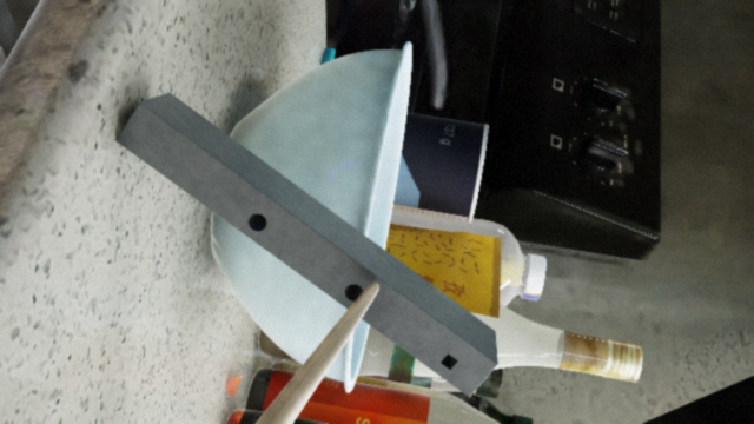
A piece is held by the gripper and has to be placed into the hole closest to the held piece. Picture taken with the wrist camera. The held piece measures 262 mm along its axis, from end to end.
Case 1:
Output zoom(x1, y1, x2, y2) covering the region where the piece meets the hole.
zoom(310, 240, 430, 360)
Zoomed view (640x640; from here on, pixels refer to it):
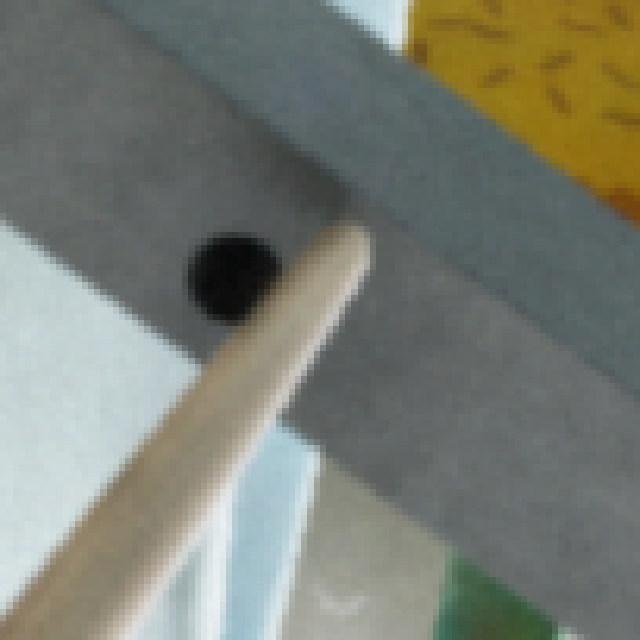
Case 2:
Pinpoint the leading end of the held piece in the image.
(348, 241)
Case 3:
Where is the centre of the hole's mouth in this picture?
(236, 280)
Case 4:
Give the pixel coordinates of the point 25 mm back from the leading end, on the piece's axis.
(260, 364)
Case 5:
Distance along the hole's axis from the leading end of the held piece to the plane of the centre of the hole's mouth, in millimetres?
2.0 mm
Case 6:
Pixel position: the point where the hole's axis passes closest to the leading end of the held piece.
(232, 290)
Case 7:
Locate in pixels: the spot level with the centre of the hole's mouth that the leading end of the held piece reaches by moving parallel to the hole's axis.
(352, 231)
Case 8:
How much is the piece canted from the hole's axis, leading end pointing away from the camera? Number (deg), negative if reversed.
0.7
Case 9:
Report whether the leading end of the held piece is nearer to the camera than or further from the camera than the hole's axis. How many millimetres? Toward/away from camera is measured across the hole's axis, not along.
Nearer, 5.7 mm
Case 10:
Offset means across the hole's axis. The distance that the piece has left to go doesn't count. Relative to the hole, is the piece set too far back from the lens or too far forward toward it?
Too far forward toward the lens, 5.7 mm.
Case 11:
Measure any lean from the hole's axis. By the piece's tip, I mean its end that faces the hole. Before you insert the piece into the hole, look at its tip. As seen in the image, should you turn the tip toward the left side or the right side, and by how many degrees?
The left side, 6.1 degrees
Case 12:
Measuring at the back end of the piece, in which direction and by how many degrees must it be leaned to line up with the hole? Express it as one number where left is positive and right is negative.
-6.1°
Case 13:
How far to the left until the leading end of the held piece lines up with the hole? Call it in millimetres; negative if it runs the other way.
5.8
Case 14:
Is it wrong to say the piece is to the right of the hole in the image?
No
